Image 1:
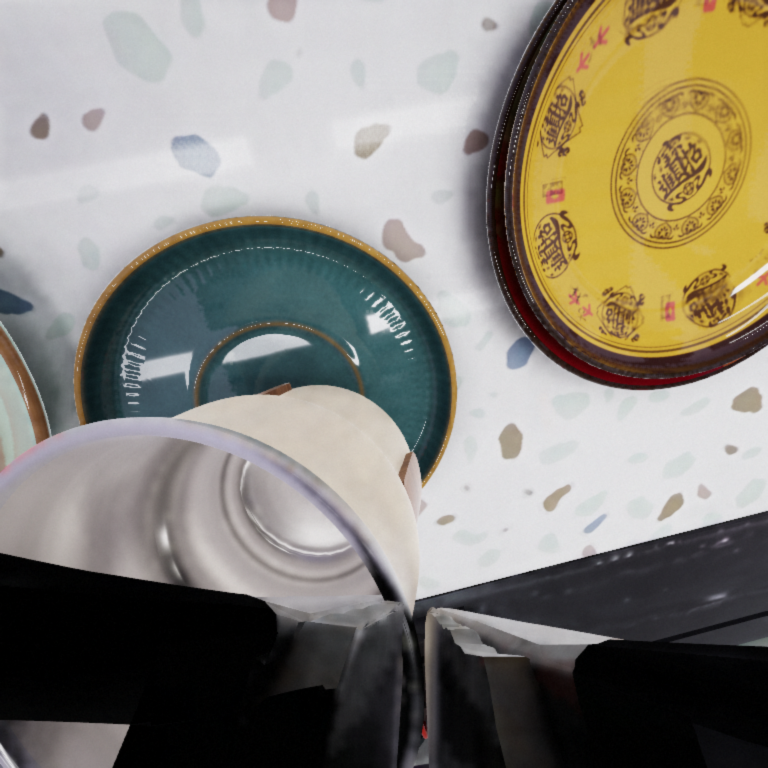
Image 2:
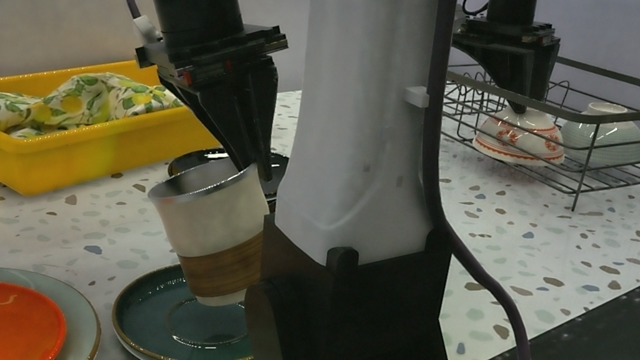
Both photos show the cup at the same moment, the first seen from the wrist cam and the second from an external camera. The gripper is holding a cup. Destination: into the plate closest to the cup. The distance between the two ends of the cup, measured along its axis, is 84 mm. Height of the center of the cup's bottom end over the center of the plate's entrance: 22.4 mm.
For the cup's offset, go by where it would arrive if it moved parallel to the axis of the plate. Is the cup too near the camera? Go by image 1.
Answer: No
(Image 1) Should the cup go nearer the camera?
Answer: Yes
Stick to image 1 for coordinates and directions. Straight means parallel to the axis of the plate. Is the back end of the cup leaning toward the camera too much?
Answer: Yes
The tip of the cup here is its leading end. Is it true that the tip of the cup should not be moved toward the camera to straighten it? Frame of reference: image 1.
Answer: No
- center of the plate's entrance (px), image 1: (279, 414)
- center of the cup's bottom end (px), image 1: (323, 474)
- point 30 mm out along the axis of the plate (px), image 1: (270, 456)
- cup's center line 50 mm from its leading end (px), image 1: (261, 551)
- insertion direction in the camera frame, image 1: [-0.14, -0.37, 0.92]
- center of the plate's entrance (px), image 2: (211, 305)
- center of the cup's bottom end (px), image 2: (240, 284)
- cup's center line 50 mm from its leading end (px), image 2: (217, 220)
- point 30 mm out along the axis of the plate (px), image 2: (212, 269)
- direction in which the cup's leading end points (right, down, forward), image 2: [0.28, 0.92, 0.26]
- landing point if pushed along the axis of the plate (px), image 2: (239, 311)
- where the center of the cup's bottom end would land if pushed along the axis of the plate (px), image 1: (323, 442)
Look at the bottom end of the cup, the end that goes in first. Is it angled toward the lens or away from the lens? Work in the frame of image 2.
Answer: toward
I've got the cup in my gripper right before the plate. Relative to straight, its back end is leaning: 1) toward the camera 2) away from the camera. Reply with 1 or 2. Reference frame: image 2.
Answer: 2
